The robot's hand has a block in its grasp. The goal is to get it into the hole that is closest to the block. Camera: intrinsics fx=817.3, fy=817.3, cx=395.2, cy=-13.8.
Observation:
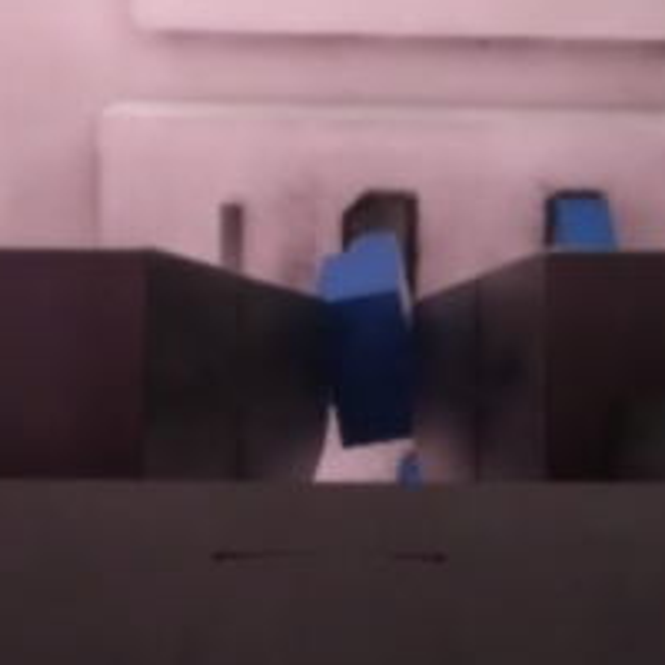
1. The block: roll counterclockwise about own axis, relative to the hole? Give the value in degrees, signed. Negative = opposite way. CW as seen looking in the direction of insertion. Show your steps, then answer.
Across its leading end, its midline runs from (349, 287) to (402, 278)
Matched to the hole, that would run from (348, 283) to (402, 283)
So it's rolled about 11° counterclockwise
So: 11
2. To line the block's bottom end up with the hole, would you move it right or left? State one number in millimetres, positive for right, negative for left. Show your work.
Leading end at (375, 283), hole at (380, 247)
Gap along the axis ≈ 22.1 mm
Pushed straight in, it lands at (378, 228)
Its miss has a component of 2.5 px left
Scale that way ≈ 5.25 px/mm
Offset = 2.5 / 5.25 = 0.5 mm
So: 0.5
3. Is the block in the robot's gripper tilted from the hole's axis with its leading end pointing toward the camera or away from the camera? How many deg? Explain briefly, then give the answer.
If it were straight, the block would be seen about 27° from end-on
It's seen about 26° from end-on
Its rear end leans 27 - 26 = 1° toward the camera, so its leading end points away from the camera
So: 1 deg away
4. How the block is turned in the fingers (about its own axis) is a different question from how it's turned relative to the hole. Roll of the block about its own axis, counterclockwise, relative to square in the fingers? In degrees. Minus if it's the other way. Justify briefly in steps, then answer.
Across its leading end, its midline runs from (349, 287) to (402, 278)
Square in the fingers, that would run from (348, 283) to (402, 283)
So it's rolled about 11° counterclockwise
So: 11
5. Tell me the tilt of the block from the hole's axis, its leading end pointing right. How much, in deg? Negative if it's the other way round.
0
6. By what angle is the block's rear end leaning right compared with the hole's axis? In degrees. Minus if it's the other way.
0
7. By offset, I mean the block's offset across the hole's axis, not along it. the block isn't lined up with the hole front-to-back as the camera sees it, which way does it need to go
back, away from the camera
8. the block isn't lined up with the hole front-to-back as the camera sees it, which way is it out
forward, toward the camera
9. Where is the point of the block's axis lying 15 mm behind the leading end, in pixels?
(372, 330)
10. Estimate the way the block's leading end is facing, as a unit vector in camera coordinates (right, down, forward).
[0.00, -0.10, 1.00]
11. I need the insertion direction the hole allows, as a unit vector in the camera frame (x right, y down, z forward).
[0.00, -0.11, 0.99]
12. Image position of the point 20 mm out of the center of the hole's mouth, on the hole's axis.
(377, 298)
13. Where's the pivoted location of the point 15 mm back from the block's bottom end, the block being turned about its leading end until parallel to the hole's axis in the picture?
(372, 332)
